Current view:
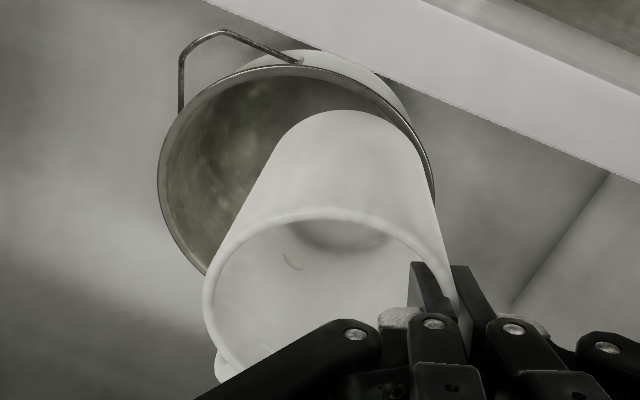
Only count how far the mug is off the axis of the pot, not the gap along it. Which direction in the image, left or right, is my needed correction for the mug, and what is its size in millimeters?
Left, 19.6 mm

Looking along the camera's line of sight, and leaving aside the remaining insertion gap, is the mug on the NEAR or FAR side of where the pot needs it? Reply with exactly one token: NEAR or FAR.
NEAR
